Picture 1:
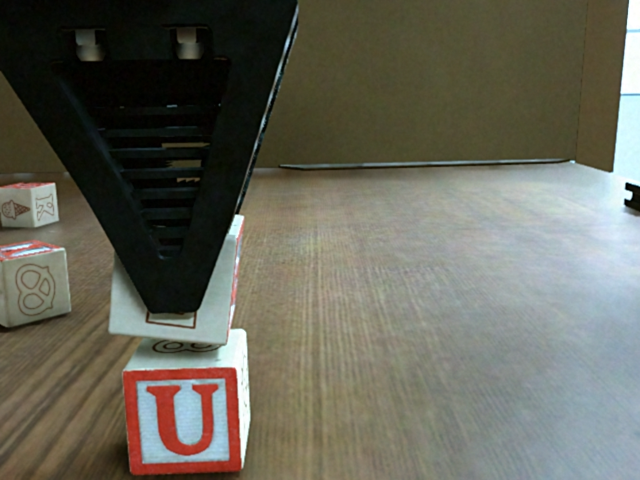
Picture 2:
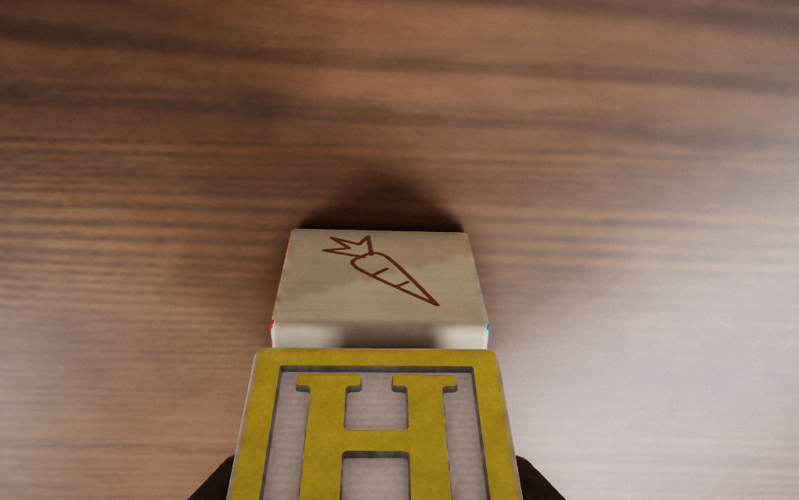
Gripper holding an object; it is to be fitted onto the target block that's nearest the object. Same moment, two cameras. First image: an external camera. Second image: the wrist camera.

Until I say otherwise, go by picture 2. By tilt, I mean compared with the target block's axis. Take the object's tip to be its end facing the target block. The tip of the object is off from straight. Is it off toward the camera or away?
toward
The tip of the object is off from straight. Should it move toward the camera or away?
away
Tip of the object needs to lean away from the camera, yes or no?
Yes
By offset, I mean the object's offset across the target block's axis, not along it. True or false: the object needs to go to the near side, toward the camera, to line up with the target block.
False
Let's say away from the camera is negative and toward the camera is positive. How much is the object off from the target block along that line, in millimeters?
+2.9 mm
